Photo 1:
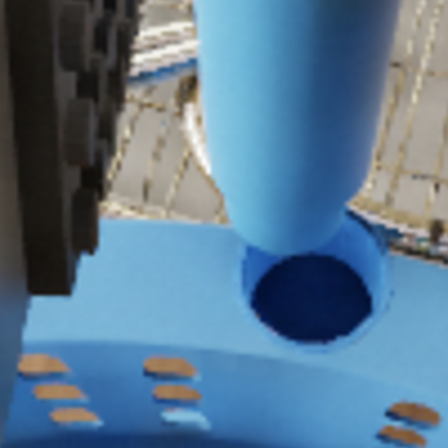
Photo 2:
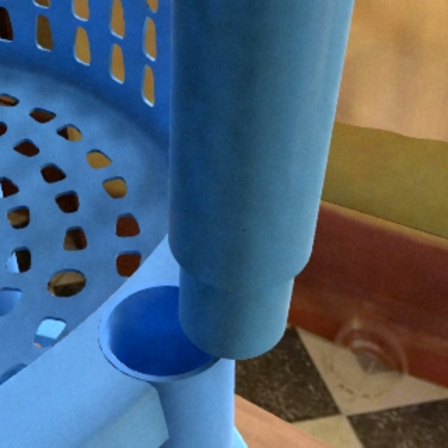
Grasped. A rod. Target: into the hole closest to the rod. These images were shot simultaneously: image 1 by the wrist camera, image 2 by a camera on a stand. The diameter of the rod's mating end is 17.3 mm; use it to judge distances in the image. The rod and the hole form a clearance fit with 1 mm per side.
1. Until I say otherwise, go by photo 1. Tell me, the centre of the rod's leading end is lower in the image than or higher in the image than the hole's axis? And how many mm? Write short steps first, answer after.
Bottom at (286, 199), hole at (313, 275)
Gap along the axis ≈ 3.2 mm
Pushed straight in, it lands at (286, 205)
Its miss has a component of 70.9 px toward the top of the picture
Scale that way ≈ 6.78 px/mm
Offset = 70.9 / 6.78 = 10.5 mm
=> 10.5 mm higher
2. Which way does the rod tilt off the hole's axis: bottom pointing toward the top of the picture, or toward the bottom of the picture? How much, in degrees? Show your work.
Bottom at (286, 199)
50 mm back along its center line: (295, 39)
If it were straight, that would be at (285, 76)
The difference has a component of 37.3 px toward the top of the picture
At about 8.54 px/mm, that's 37.3 / 8.54 = 4.4 mm
Its top leans asin(4.4 / 50) = 5° that way, so its bottom points toward the bottom of the picture
=> 5 deg down
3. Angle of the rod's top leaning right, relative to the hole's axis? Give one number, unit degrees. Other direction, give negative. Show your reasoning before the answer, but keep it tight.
Bottom at (286, 199)
50 mm back along its center line: (295, 39)
If it were straight, that would be at (285, 76)
The difference has a component of 10.5 px right
At about 9.22 px/mm, that's 10.5 / 9.22 = 1.1 mm
Its top leans asin(1.1 / 50) = 1° that way, so its bottom points left
=> 1
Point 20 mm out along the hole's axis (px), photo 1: (315, 242)
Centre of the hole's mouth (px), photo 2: (164, 328)
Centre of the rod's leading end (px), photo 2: (231, 318)
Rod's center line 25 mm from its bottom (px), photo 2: (242, 206)
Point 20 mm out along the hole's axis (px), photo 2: (157, 239)
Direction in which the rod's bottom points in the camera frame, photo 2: [0.03, 0.75, 0.66]
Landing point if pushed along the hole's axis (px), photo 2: (232, 332)
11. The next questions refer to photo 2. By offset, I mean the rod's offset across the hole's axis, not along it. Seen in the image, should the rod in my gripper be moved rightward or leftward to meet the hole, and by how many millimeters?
Leftward, 11.0 mm
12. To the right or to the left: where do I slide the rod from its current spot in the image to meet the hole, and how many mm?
To the left, 11.0 mm
